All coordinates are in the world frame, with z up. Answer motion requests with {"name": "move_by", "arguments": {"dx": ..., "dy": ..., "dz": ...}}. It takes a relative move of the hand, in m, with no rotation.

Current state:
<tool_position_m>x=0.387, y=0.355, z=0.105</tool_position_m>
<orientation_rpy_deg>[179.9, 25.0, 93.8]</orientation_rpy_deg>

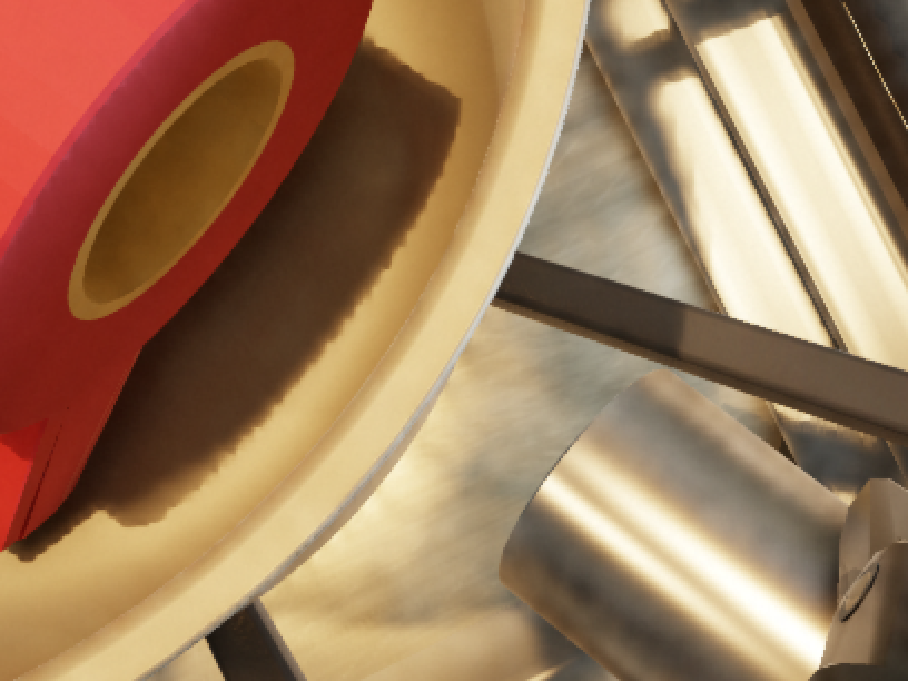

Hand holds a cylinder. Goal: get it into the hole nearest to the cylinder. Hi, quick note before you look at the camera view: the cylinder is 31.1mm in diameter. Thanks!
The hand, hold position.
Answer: {"name": "move_by", "arguments": {"dx": 0.000, "dy": 0.000, "dz": 0.000}}
